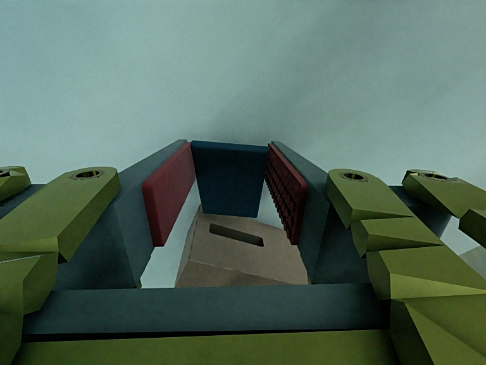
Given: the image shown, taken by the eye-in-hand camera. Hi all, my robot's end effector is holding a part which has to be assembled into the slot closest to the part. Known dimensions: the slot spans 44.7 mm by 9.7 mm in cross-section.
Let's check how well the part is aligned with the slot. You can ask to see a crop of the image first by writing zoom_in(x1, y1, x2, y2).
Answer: zoom_in(160, 110, 330, 280)
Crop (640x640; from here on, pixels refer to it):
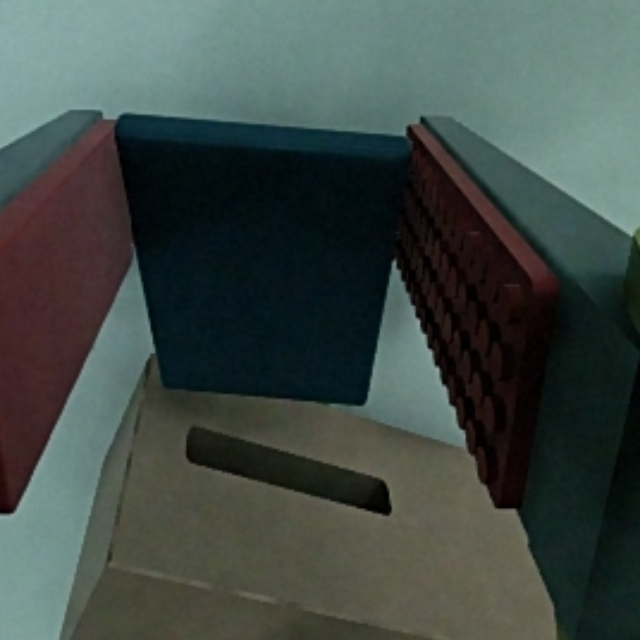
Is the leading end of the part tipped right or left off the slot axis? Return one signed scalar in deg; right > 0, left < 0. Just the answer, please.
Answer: 14
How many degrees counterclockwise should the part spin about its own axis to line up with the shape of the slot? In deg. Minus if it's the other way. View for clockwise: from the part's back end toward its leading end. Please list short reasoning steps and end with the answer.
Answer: Across its leading end, its midline runs from (163,380) to (367,398)
Matched to the slot, that would run from (161,385) to (367,392)
So it's rolled about 4° clockwise
Answer: 4
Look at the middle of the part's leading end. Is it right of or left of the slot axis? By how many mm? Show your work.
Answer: Leading end at (264,389), slot at (292,471)
Gap along the axis ≈ 12.8 mm
Pushed straight in, it lands at (240,433)
Its miss has a component of 64.3 px left
Scale that way ≈ 4.95 px/mm
Offset = 64.3 / 4.95 = 13.0 mm
Answer: 13.0 mm left
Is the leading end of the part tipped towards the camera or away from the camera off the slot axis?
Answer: Away
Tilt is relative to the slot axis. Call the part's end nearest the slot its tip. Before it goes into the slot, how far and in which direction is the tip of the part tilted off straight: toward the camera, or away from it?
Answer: 23° away from the camera
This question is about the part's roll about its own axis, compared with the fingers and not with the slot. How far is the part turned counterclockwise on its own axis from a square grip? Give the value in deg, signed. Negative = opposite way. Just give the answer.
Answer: -6
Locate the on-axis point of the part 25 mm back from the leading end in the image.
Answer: (264,308)
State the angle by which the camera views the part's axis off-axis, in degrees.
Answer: 33
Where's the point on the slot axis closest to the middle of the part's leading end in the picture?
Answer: (319,428)
